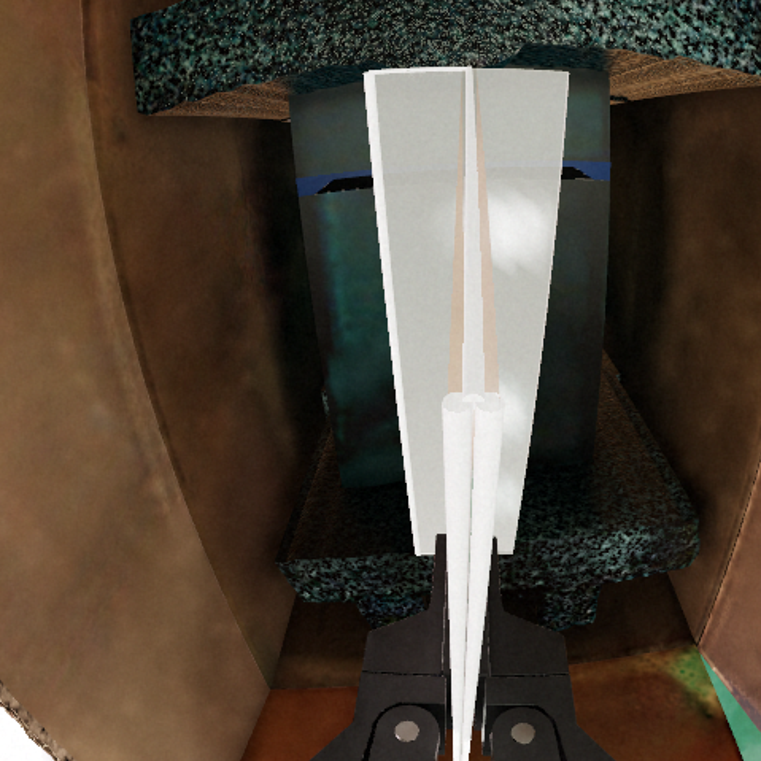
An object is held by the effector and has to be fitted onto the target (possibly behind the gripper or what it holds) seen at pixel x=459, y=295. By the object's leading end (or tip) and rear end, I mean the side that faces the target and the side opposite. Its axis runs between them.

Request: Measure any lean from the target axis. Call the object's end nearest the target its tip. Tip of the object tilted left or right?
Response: Right
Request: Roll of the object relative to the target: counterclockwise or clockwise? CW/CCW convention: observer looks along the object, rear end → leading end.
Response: Clockwise
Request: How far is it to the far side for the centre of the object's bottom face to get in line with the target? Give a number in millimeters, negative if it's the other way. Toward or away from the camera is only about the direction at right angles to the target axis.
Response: +0.3
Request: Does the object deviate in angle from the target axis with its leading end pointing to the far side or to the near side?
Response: Near side
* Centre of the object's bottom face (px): [466, 393]
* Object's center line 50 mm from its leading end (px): [468, 524]
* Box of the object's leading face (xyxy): [364, 69, 567, 552]
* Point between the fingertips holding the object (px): [466, 559]
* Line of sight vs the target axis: 16°
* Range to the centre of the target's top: 29.0 cm
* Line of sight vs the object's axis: 44°
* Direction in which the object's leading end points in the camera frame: [0.01, -0.76, 0.66]
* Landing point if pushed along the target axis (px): [459, 294]
